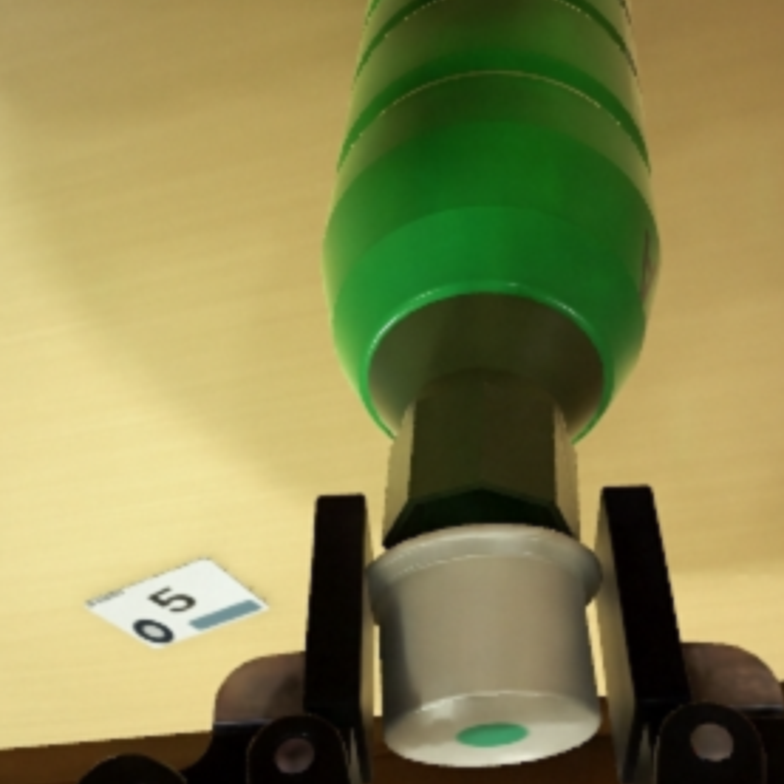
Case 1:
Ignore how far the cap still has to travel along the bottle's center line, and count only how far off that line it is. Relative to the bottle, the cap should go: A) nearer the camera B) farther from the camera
A

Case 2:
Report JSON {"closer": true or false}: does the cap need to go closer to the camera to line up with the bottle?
{"closer": true}

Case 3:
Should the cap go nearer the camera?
Yes

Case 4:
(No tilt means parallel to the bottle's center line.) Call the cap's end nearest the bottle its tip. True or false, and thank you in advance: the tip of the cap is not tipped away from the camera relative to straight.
True

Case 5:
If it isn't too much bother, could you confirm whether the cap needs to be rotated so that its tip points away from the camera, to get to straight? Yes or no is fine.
Yes

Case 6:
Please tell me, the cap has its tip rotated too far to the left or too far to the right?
Too far to the left.
